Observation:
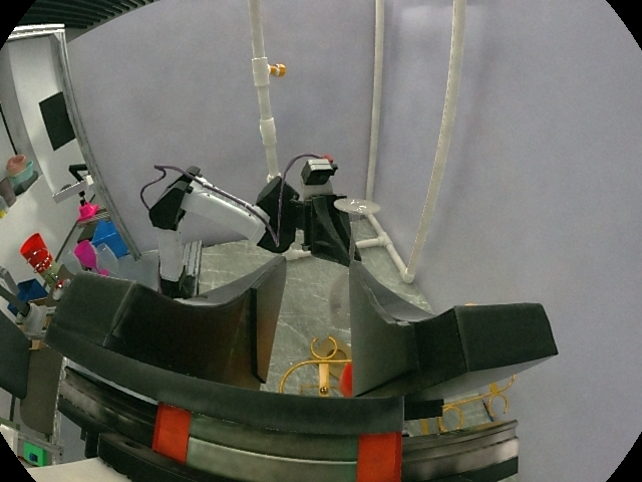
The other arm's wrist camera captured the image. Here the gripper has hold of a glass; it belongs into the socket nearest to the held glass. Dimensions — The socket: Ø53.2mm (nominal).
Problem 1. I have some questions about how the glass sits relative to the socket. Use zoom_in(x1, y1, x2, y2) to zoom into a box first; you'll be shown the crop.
zoom_in(260, 190, 490, 420)
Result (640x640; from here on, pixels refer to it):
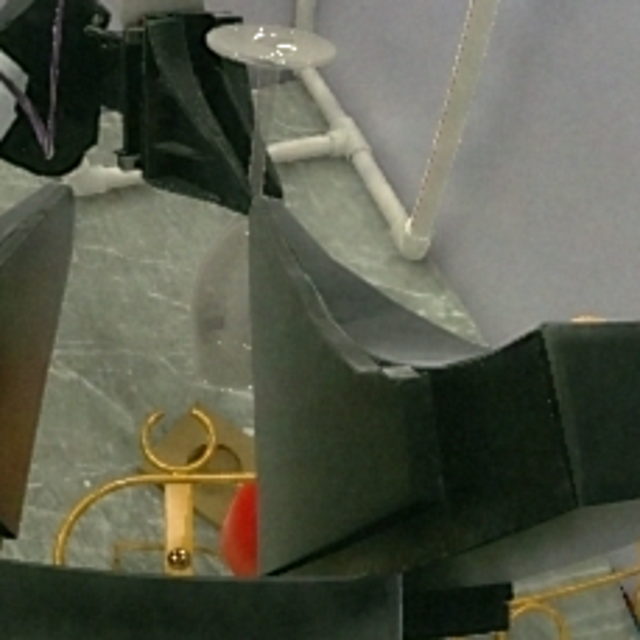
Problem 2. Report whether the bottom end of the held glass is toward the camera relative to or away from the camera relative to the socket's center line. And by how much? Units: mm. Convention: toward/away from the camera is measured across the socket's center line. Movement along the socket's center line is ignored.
Can't tell exactly from this view: probably between 19 mm toward and 7 mm toward. I'd look again from closer, or from another side.
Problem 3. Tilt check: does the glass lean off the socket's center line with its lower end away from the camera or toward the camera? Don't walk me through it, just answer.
Toward
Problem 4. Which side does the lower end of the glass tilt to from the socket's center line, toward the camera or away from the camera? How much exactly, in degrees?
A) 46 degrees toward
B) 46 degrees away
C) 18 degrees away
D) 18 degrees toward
D
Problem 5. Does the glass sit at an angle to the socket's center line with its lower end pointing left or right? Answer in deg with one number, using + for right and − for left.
-1
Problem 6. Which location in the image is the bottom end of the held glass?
[229, 366]
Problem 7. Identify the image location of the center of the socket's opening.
[213, 468]
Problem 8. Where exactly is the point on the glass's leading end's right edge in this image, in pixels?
[266, 371]
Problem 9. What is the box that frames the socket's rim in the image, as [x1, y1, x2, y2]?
[184, 442, 242, 495]
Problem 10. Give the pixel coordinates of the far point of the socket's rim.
[217, 442]
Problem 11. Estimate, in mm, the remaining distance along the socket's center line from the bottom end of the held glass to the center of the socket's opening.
Can't tell exactly at this size: probably 167 to 236 mm. A closer look would settle it.
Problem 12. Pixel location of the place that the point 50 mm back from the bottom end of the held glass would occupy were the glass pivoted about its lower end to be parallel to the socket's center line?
[235, 324]
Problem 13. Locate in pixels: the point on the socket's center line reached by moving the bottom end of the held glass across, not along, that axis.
[231, 347]
